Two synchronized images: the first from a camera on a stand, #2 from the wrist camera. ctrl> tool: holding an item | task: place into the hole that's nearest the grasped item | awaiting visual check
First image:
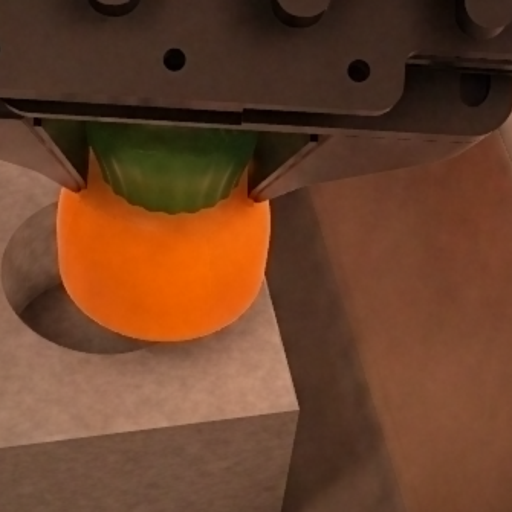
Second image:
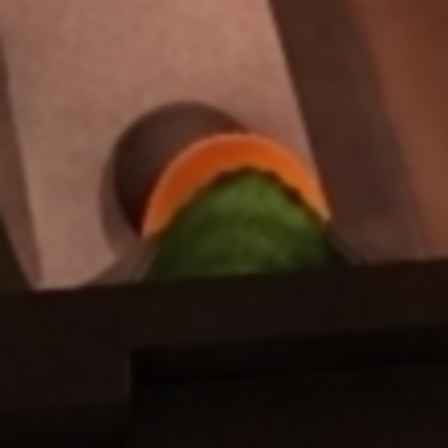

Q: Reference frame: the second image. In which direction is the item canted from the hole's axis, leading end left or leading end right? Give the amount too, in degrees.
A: Right, 0.5°

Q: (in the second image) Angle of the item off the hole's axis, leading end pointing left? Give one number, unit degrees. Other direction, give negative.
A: -0.5

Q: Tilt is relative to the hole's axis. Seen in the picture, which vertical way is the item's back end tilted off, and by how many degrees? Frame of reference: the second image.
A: Up, 5.4°

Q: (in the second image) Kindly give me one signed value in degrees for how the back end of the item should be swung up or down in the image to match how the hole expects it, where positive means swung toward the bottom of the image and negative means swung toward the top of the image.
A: +5.4°

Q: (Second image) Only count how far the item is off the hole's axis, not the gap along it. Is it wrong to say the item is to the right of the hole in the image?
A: No

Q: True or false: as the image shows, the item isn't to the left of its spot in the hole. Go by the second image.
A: True

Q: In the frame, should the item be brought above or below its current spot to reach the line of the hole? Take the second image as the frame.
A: Above

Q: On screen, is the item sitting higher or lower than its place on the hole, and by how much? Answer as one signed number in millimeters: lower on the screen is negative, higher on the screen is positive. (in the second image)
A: -4.2 mm
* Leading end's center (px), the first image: [161, 266]
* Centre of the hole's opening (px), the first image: [104, 270]
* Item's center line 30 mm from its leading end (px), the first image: [167, 140]
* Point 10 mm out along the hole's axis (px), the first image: [104, 236]
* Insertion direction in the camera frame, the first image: [-0.05, 0.57, 0.82]
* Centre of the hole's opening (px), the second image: [185, 197]
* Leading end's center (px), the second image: [236, 231]
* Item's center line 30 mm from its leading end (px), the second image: [238, 266]
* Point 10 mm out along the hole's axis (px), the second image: [183, 210]
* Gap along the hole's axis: 8.4 mm
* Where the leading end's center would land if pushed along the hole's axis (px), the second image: [235, 220]
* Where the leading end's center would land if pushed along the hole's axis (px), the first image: [160, 294]
